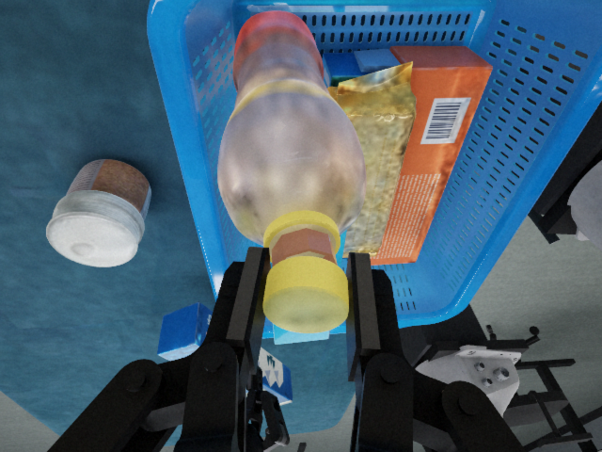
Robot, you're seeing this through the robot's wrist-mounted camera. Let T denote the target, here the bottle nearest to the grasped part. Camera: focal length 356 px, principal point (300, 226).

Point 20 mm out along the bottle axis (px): (312, 319)
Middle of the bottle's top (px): (305, 270)
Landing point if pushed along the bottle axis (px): (306, 274)
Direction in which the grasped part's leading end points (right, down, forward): [0.05, -0.70, 0.71]
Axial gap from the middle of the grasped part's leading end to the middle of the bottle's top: 3 mm

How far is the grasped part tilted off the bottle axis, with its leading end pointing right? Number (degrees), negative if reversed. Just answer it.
8.5

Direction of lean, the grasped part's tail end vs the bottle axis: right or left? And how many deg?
8.5 deg left
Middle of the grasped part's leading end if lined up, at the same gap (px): (306, 276)
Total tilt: 8.6 deg
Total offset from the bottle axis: 2 mm
